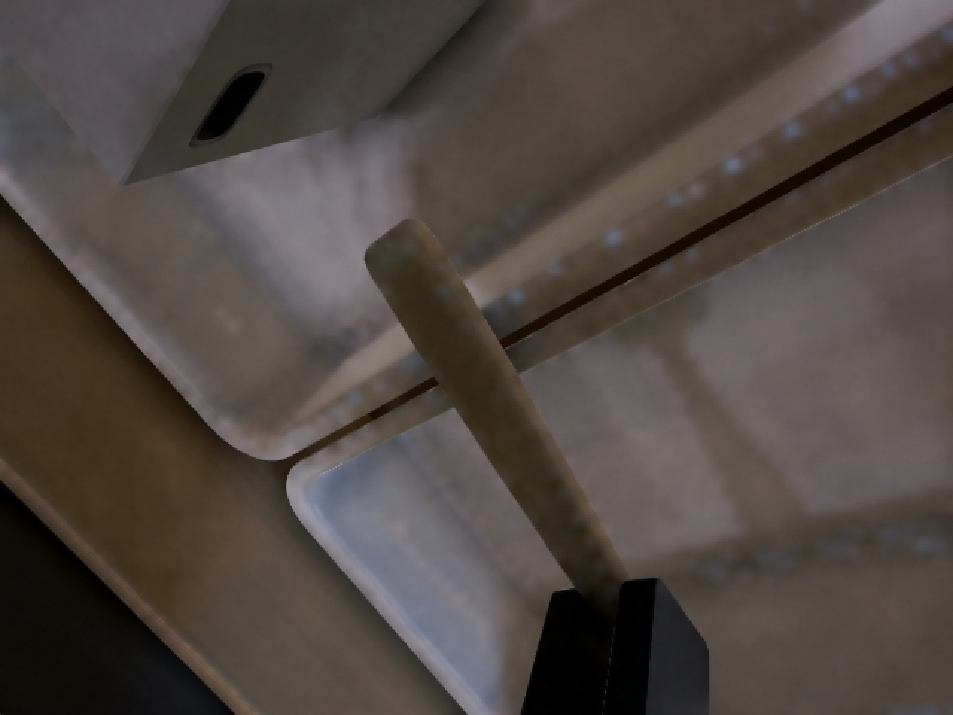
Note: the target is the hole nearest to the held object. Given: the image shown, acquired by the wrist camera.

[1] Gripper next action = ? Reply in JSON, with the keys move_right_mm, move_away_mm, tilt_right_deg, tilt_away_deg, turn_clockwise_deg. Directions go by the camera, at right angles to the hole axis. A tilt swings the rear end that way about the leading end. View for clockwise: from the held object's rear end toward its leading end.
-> {"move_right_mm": -8.5, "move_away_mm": 3.6, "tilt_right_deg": 5, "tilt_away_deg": 2, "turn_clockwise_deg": 0}
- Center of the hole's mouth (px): (230, 107)
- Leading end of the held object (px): (387, 232)
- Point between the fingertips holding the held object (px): (628, 616)
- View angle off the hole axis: 69 deg
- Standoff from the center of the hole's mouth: 31 mm
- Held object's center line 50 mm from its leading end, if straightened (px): (550, 453)
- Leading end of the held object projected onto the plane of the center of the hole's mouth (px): (266, 69)
